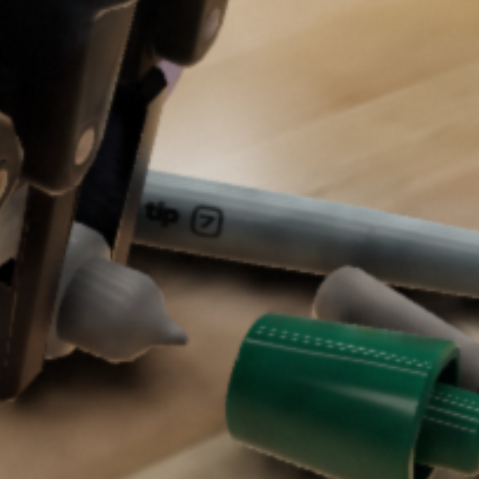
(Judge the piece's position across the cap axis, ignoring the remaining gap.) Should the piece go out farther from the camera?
No

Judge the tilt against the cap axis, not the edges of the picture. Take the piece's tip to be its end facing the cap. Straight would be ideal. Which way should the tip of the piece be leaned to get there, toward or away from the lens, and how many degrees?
Toward the lens, 4°

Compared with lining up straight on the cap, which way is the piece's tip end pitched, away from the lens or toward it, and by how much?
Away from the lens, 4°

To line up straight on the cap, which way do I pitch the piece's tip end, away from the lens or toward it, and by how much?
Toward the lens, 4°

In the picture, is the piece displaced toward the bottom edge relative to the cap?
No

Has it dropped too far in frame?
No

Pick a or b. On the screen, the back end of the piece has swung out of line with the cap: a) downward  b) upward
b
